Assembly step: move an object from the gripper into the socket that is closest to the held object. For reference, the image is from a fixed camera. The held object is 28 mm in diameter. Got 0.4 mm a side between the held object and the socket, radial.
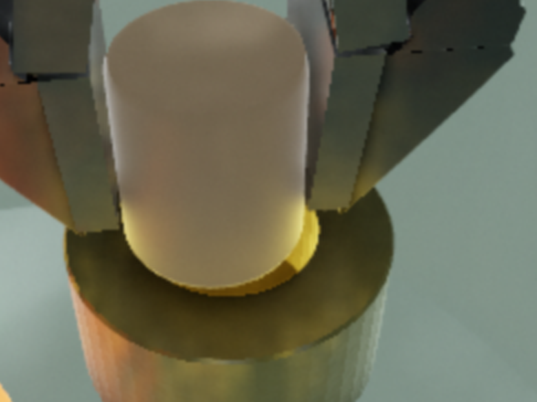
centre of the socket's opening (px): [228, 227]
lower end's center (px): [213, 226]
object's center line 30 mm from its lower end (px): [207, 71]
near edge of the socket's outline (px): [230, 296]
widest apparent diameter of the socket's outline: 180 px
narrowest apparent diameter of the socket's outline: 129 px
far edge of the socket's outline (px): [226, 166]
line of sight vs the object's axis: 44 deg
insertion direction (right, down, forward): [0.00, 0.78, 0.63]
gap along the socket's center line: 1.7 mm
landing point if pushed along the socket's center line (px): [214, 233]
